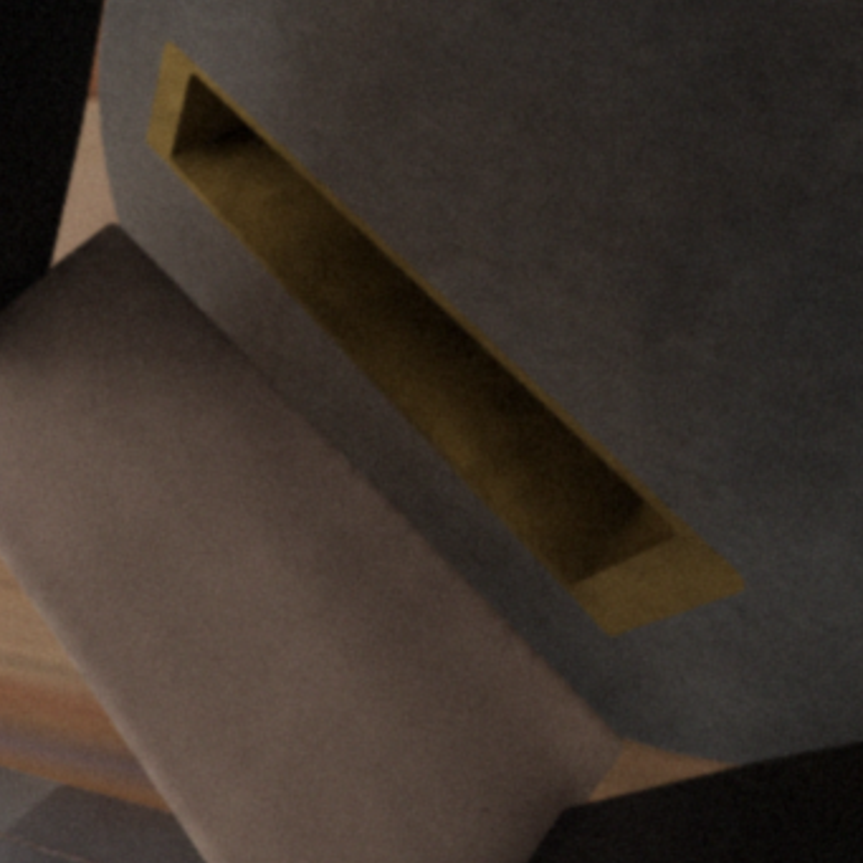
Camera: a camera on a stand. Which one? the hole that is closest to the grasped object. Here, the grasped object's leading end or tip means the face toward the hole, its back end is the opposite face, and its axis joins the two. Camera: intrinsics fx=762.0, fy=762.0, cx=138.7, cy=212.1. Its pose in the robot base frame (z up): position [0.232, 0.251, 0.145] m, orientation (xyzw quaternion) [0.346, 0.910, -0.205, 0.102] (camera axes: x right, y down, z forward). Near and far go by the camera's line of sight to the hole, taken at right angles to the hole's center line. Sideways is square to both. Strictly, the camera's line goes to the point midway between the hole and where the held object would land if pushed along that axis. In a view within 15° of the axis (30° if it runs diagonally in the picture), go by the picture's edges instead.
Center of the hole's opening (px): (362, 300)
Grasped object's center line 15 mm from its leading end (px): (199, 562)
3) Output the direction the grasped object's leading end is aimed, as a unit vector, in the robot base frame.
[-0.94, -0.07, -0.34]
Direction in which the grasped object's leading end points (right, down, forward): [0.76, -0.58, 0.29]
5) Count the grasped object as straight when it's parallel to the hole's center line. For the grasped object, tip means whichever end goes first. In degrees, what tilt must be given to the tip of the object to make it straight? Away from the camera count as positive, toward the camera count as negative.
+13°
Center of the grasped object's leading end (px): (315, 450)
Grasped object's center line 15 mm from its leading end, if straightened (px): (195, 542)
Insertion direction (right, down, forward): [0.80, -0.39, 0.46]
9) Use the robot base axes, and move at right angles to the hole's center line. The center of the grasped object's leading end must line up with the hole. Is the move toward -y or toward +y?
-y
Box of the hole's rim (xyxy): [169, 68, 683, 585]
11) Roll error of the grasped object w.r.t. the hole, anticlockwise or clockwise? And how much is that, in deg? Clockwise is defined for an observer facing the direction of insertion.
0 degrees
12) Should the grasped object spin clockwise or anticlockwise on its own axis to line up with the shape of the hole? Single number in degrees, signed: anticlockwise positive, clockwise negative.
0
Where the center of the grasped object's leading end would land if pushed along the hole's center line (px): (394, 389)
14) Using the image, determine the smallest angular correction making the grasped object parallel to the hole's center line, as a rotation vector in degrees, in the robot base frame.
[2, -14, -4]
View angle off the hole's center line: 52 degrees
